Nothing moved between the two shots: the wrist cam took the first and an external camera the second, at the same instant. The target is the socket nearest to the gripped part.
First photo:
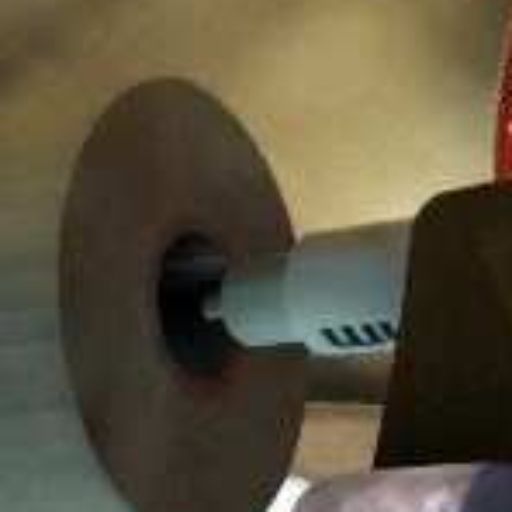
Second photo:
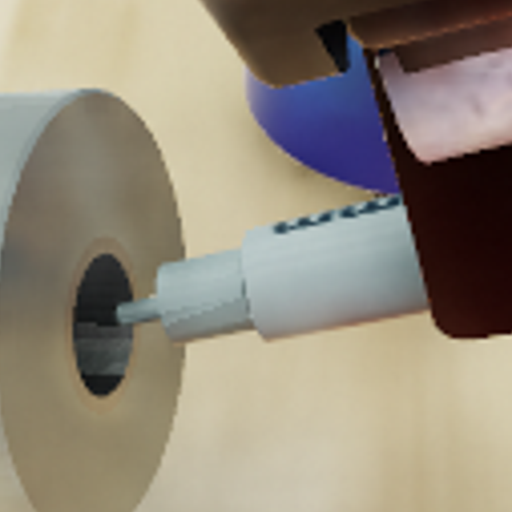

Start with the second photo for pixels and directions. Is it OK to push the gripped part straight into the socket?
Not yet. Tilt the gripped part's back end 12.7° toward the bottom of the picture and 3.8° toward the viewer, pivoting on its leading end. Then slide it straight in.
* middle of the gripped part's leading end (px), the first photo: (204, 307)
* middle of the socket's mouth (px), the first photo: (198, 305)
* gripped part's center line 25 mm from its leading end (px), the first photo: (392, 284)
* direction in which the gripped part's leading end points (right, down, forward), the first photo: [-0.75, 0.20, 0.63]
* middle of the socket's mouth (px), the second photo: (104, 326)
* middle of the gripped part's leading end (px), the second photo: (115, 317)
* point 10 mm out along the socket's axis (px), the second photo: (188, 329)
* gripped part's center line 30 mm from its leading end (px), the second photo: (386, 259)
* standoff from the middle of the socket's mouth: 1.2 mm
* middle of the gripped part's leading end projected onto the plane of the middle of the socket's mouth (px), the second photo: (105, 316)
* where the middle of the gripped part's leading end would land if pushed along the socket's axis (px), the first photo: (194, 309)

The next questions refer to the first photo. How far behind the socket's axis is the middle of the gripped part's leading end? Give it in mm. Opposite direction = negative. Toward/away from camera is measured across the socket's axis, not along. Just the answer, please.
-1.0
